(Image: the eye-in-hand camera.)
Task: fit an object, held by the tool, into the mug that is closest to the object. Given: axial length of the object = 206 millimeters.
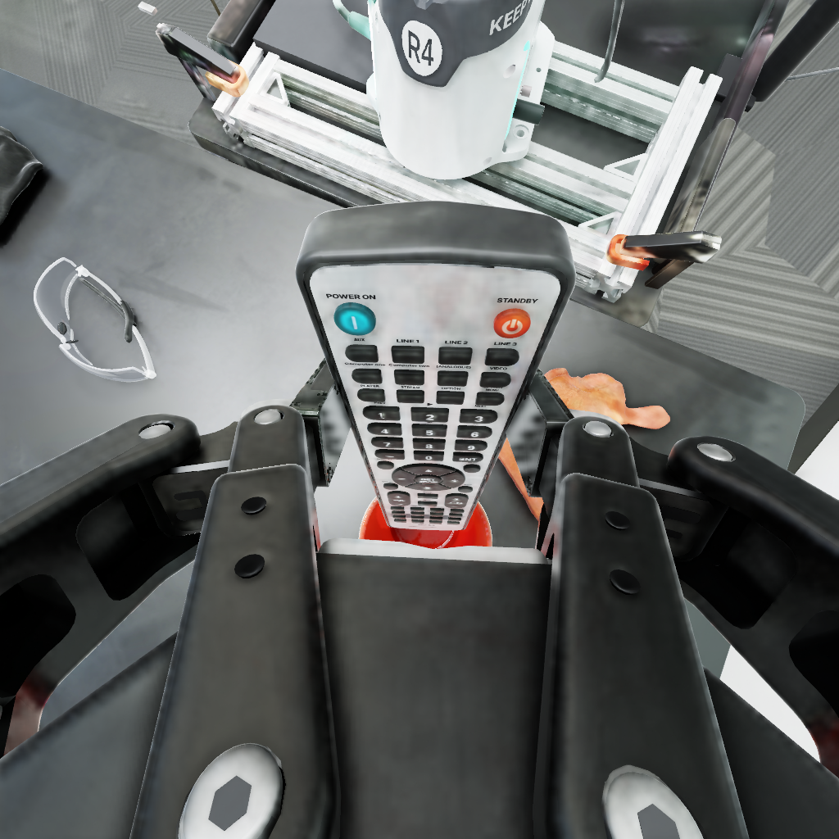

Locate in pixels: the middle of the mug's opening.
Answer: (425, 541)
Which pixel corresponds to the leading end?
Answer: (426, 516)
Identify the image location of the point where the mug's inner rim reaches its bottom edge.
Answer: (425, 607)
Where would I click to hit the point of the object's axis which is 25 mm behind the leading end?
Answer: (427, 505)
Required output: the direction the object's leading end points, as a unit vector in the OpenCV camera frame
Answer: [0.01, 0.48, 0.88]
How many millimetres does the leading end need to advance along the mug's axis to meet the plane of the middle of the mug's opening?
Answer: Hard to tell from nearly end-on: probably 0 to 16 mm. A side view would settle it.
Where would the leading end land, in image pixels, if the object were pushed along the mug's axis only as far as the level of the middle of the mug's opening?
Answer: (426, 514)
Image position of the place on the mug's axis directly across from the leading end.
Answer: (425, 544)
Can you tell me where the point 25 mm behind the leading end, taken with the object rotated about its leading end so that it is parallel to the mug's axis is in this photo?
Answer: (427, 521)
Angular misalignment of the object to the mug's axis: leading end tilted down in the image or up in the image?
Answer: Down
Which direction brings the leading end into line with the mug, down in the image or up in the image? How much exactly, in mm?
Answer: 17.9 mm down
